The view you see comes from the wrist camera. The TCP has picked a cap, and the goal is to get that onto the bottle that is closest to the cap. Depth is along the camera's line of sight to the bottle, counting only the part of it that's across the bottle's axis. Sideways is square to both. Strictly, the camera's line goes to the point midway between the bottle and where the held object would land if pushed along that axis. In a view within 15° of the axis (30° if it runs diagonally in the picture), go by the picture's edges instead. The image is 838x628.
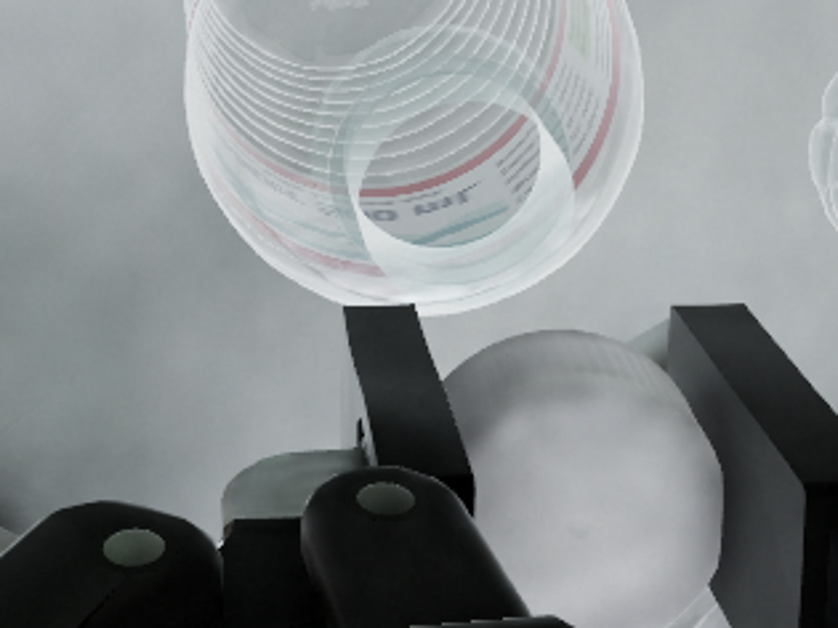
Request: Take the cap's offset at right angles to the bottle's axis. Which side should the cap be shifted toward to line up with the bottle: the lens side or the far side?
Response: the lens side
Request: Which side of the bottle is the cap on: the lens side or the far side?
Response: the far side
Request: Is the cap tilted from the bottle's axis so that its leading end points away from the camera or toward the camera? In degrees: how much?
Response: Away, 1°
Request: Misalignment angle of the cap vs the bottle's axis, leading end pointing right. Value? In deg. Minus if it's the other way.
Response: 0
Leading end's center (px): (553, 465)
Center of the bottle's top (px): (450, 173)
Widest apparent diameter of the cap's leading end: 293 px
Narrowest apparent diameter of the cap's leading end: 264 px
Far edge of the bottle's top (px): (498, 276)
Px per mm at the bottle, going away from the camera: 8.1
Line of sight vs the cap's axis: 30°
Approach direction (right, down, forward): [0.00, -0.22, 0.98]
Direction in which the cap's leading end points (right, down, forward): [0.01, -0.21, 0.98]
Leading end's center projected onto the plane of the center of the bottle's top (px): (478, 294)
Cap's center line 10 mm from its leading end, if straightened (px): (578, 521)
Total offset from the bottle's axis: 16 mm
